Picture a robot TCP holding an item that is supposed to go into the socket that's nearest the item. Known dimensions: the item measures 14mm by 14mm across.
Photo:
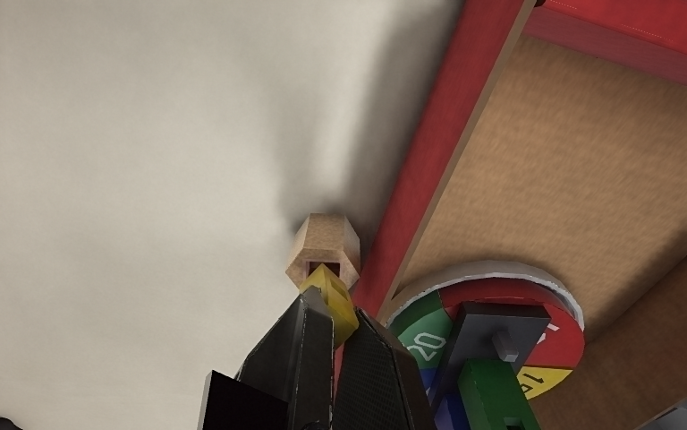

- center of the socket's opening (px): [322, 274]
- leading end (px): [322, 285]
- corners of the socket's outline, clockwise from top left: [305, 261], [340, 262], [338, 288], [306, 286]
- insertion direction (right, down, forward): [0.03, -0.53, 0.85]
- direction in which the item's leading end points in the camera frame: [-0.12, -0.12, 0.99]
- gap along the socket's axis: 6.0 mm
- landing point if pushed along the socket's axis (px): [323, 275]
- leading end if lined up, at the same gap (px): [321, 284]
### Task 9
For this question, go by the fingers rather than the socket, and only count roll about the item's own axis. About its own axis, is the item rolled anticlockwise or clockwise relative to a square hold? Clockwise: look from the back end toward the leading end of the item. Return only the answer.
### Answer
clockwise
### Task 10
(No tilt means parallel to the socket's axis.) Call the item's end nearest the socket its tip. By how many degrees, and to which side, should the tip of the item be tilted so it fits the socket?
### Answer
5° to the right
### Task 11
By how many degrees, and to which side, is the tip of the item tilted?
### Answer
5° to the left
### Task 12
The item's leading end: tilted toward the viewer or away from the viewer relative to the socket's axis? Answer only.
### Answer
away
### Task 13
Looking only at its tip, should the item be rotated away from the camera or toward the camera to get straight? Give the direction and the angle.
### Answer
Toward the camera, 26°
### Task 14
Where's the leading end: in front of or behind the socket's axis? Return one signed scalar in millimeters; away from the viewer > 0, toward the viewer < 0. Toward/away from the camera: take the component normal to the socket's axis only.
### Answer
0.1
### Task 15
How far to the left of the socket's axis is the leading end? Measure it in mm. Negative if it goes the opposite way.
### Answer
-0.4
